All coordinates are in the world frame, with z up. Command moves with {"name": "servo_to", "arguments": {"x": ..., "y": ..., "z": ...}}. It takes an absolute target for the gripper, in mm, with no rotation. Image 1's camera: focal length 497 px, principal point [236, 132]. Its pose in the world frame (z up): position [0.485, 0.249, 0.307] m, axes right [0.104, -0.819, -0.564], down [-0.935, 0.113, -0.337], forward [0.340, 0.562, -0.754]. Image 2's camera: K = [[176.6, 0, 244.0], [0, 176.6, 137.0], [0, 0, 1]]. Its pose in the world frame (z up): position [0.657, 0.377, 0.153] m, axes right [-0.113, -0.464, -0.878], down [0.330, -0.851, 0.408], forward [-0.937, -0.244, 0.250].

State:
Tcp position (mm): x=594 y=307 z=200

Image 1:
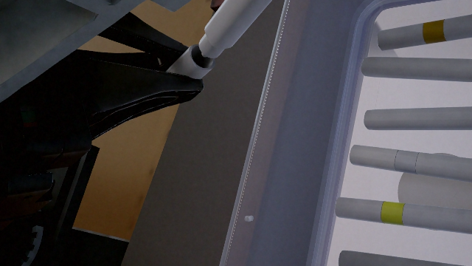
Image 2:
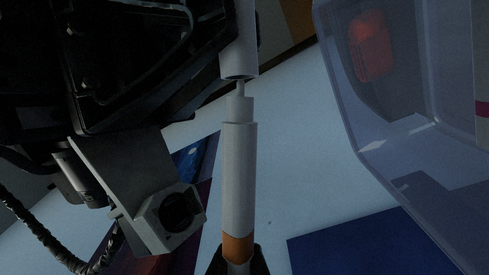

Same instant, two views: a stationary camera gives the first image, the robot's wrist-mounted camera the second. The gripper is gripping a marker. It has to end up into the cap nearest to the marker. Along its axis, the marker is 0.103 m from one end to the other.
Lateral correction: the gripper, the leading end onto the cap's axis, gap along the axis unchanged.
{"name": "servo_to", "arguments": {"x": 594, "y": 307, "z": 200}}
